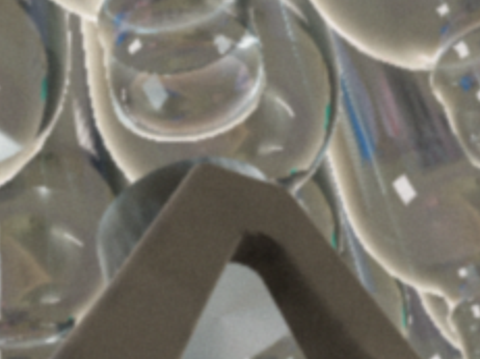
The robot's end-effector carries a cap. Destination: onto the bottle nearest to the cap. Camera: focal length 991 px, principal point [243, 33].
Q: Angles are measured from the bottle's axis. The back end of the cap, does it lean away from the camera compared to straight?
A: No
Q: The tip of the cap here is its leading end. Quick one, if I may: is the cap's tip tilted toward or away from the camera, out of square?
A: Away
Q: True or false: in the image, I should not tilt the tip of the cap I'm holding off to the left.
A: True
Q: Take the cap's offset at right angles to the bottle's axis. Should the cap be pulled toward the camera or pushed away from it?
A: pulled
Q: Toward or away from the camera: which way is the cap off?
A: Away from the camera
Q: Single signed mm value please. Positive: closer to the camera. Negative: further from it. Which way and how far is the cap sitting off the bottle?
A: -9.2
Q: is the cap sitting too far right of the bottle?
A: no
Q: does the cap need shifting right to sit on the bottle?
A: yes
